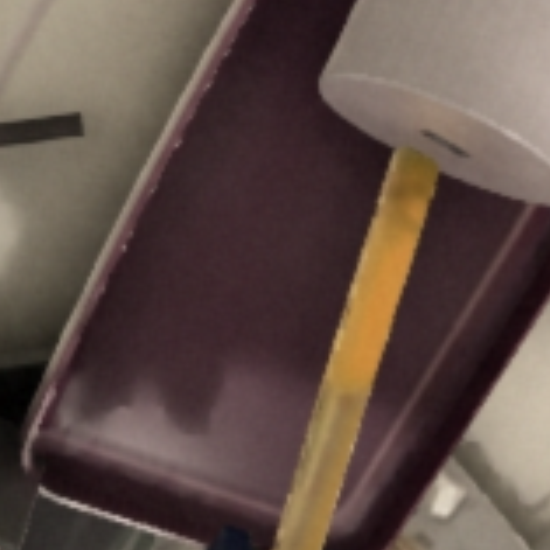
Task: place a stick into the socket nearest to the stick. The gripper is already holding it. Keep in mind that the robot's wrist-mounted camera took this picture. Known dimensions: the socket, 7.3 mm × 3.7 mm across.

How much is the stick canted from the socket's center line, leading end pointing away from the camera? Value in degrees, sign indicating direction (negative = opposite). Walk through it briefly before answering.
If it were straight, the stick would be seen about 78° from end-on
It's seen about 71° from end-on
Its tail end leans 78 - 71 = 7° toward the camera, so its leading end points away from the camera
=> 7
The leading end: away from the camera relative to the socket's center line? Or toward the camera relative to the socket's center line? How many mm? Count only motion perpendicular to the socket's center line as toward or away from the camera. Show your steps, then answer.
Leading end at (418, 153), socket at (445, 143)
Gap along the axis ≈ 1.5 mm
Pushed straight in, it lands at (422, 143)
Its miss has a component of 9.2 px away from the camera
Scale that way ≈ 1.62 px/mm
Offset = 9.2 / 1.62 = 5.7 mm
=> 5.7 mm away
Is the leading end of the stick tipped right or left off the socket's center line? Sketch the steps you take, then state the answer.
Leading end at (418, 153)
50 mm back along its center line: (311, 499)
If it were straight, that would be at (271, 479)
The difference has a component of 43.8 px right
At about 7.34 px/mm, that's 43.8 / 7.34 = 6.0 mm
Its tail end leans asin(6.0 / 50) = 7° that way, so its leading end points left
=> Left
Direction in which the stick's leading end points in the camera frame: [0.30, -0.95, -0.03]
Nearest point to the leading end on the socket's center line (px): (441, 153)
